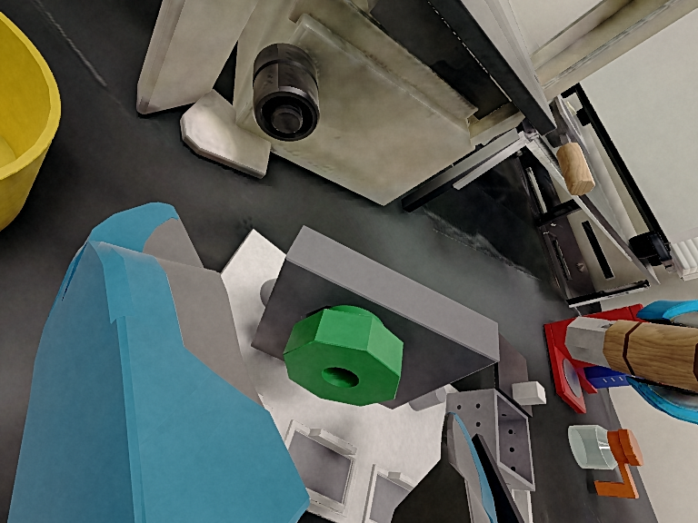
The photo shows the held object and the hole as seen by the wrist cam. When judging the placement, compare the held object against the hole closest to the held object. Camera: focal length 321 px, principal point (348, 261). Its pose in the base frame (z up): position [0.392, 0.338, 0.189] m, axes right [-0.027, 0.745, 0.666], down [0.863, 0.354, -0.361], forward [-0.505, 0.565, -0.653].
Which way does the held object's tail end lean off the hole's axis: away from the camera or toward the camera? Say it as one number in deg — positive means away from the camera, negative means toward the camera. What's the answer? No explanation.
-5

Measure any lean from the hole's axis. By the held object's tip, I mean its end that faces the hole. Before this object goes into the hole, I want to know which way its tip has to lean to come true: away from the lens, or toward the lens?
Toward the lens

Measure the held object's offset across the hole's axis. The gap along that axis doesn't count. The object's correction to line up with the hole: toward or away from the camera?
Away

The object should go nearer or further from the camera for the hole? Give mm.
Further, 18 mm.

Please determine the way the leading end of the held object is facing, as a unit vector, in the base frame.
[-0.94, 0.32, -0.11]

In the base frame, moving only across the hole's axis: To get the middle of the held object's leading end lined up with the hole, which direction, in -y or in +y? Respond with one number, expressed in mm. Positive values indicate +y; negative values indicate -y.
10

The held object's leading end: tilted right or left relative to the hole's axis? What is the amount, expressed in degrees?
Left, 4 degrees

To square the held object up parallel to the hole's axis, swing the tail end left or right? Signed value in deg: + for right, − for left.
-4

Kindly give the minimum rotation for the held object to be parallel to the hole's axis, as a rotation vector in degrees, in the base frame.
[2, 6, 0]

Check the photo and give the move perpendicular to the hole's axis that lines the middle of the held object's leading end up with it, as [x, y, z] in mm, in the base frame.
[3.5, 10.1, -14.9]
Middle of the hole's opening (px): (348, 338)
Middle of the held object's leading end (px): (351, 327)
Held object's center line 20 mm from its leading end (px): (341, 370)
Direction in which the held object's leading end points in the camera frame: [0.19, -0.66, 0.73]
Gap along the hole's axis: 4 mm
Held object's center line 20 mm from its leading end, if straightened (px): (337, 371)
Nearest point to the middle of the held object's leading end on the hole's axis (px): (346, 346)
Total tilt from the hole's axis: 6 degrees
